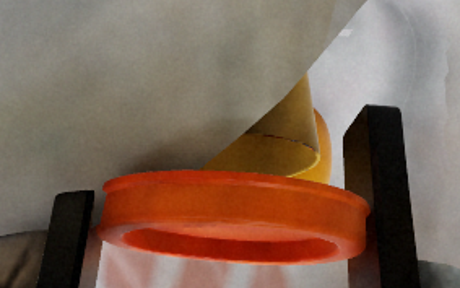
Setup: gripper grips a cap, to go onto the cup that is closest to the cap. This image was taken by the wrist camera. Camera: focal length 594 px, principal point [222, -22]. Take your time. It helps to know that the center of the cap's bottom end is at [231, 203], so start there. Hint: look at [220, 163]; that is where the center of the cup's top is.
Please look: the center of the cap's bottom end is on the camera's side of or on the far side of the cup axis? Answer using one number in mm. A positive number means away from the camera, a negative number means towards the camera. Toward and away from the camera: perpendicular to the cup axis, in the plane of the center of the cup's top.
-17.7
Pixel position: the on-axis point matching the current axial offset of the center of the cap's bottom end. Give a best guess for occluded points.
[222, 220]
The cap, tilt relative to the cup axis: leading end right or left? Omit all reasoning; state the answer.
right
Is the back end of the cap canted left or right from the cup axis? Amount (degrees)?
4 degrees left
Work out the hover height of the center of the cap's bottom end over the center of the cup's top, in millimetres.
12.3
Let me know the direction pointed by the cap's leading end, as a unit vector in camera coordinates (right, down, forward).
[0.04, -0.85, 0.53]
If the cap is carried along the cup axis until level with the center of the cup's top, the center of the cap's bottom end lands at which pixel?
[229, 140]
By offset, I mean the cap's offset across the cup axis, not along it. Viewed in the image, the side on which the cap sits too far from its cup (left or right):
Right
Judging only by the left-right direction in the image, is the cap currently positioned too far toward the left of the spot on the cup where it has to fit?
No
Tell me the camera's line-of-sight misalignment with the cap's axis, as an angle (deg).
79
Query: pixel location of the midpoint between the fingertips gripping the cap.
[238, 96]
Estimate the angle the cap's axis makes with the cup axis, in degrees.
4
